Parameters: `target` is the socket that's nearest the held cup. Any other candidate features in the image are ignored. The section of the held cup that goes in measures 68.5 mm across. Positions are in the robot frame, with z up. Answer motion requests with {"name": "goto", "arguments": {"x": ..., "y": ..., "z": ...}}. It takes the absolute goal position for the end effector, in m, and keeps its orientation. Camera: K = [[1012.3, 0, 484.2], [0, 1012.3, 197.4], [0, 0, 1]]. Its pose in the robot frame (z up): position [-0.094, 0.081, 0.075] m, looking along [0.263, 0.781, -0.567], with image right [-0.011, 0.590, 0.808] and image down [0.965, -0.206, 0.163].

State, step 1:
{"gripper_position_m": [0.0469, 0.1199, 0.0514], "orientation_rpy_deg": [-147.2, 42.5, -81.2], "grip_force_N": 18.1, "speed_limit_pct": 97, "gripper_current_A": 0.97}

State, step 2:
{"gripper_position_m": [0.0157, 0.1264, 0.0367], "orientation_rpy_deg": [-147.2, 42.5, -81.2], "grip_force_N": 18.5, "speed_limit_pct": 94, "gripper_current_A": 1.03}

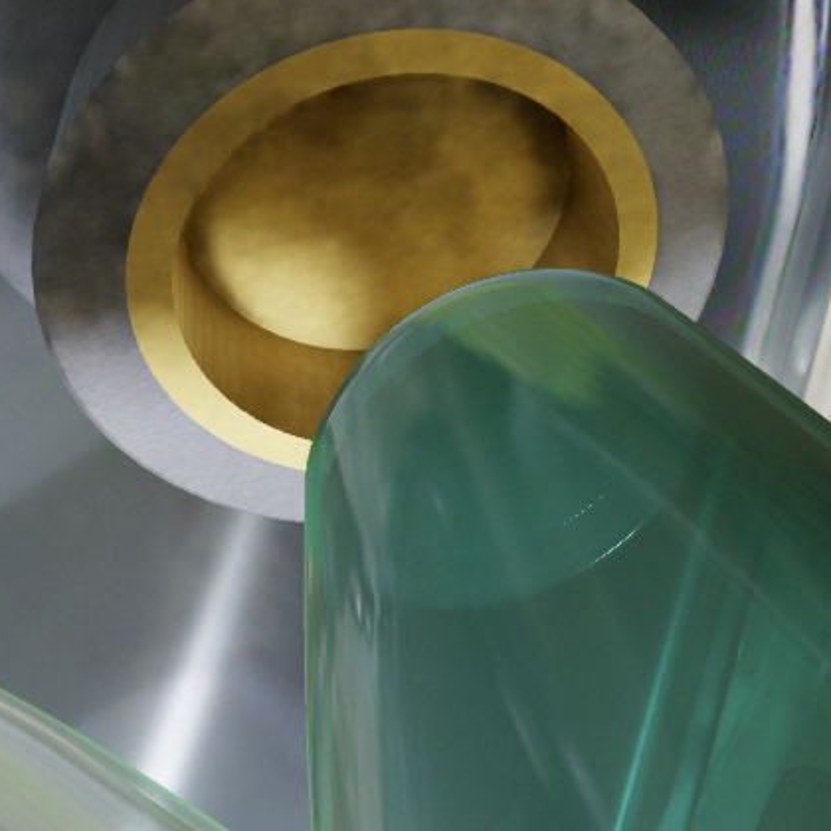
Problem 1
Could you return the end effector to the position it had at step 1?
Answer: {"name": "goto", "arguments": {"x": 0.0469, "y": 0.1199, "z": 0.0514}}
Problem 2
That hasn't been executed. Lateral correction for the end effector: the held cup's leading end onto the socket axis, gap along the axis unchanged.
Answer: {"name": "goto", "arguments": {"x": 0.0031, "y": 0.1154, "z": 0.0321}}
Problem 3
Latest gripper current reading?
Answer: 1.03 A
